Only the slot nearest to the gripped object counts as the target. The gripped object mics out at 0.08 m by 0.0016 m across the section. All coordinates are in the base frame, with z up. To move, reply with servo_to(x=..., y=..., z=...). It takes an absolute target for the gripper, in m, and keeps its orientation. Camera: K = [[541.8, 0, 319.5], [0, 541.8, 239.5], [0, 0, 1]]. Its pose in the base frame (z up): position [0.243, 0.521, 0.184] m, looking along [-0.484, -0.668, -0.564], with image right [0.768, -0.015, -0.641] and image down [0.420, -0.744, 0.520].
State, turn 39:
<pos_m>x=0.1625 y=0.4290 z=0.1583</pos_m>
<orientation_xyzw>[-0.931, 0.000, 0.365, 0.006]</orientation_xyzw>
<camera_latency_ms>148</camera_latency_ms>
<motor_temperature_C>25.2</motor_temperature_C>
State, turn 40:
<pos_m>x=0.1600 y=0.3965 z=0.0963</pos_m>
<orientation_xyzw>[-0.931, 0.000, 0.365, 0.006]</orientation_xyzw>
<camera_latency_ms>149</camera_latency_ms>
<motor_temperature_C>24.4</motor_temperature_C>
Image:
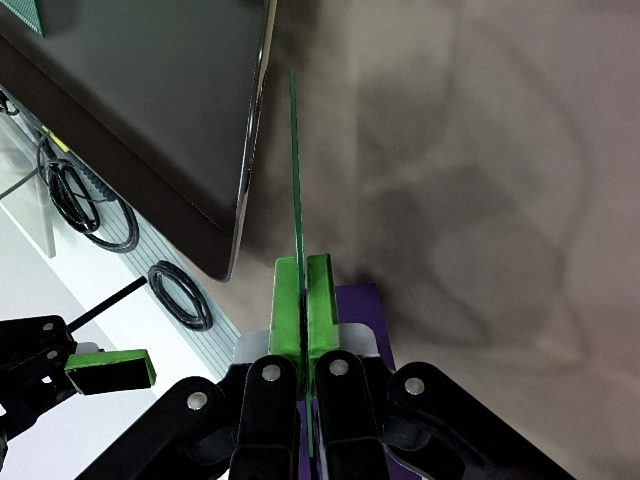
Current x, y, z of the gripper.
x=0.1600 y=0.3965 z=0.0963

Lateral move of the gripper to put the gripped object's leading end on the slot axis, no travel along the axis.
servo_to(x=0.1624, y=0.3965, z=0.0990)

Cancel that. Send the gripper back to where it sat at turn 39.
servo_to(x=0.1625, y=0.4290, z=0.1583)

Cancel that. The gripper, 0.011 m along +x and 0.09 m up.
servo_to(x=0.1710, y=0.3965, z=0.1863)
